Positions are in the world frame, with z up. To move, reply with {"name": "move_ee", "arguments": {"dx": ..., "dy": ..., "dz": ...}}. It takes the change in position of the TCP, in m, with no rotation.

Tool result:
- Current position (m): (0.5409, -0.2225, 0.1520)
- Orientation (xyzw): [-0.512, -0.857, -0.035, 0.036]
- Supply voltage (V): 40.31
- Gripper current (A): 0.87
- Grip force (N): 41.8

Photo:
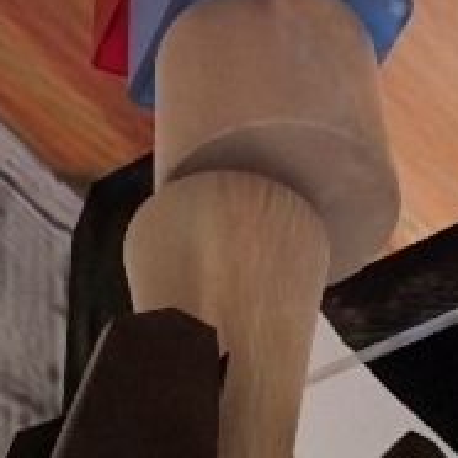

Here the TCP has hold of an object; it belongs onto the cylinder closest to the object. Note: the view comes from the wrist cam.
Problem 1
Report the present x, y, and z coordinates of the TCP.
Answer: (0.5409, -0.2225, 0.1520)
